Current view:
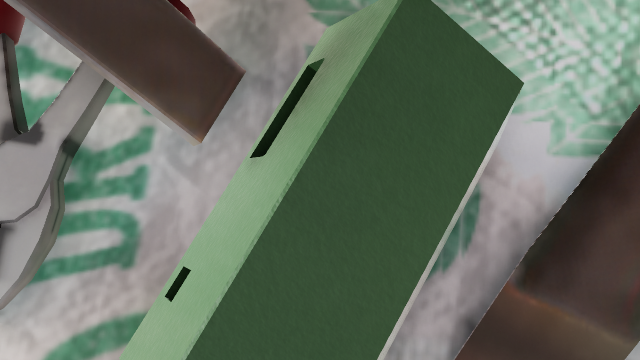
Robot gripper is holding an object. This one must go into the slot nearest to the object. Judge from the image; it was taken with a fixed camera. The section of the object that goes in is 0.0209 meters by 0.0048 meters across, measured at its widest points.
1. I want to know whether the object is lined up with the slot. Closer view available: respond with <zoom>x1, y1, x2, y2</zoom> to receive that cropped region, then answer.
<zoom>70, 0, 400, 330</zoom>
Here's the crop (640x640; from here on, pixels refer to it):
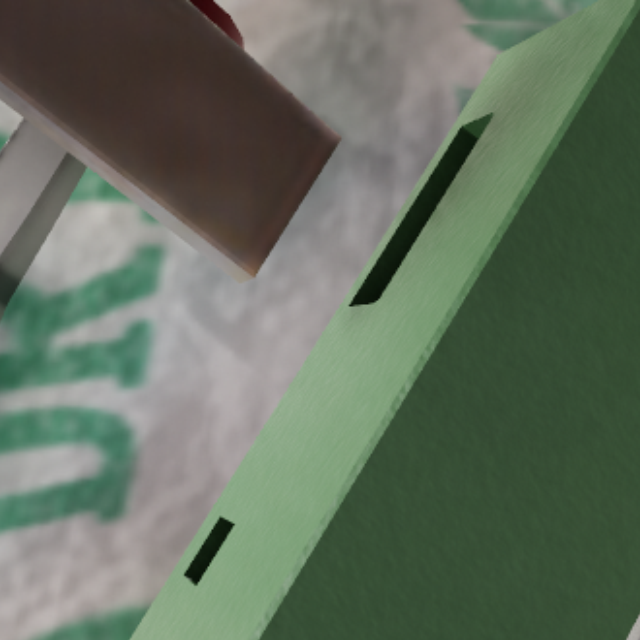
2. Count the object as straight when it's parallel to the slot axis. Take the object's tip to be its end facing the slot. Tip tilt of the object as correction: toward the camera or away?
As correction, the tip should be tilted 5° toward the camera.
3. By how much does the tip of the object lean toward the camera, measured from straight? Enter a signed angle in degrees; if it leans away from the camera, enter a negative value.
-5°
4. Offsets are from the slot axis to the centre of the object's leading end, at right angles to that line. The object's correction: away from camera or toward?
Toward the camera.
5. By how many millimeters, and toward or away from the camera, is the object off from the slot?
1.8 mm away from the camera.
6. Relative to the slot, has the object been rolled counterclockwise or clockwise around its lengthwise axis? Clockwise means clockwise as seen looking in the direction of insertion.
Counterclockwise
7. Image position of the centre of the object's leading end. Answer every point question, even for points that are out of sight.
(294, 210)
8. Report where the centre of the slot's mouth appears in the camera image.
(421, 209)
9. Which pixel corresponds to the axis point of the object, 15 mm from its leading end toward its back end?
(191, 126)
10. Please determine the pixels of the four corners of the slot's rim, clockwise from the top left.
(461, 126), (496, 110), (376, 303), (348, 306)
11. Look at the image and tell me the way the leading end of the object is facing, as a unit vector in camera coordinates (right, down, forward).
[0.70, 0.58, 0.41]
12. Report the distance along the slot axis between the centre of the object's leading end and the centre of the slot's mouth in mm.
11.7 mm
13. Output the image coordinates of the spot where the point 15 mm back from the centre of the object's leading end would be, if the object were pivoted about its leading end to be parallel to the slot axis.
(184, 132)
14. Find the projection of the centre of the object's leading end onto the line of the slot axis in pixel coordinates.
(340, 150)
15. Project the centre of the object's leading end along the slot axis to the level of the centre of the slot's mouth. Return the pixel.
(375, 268)
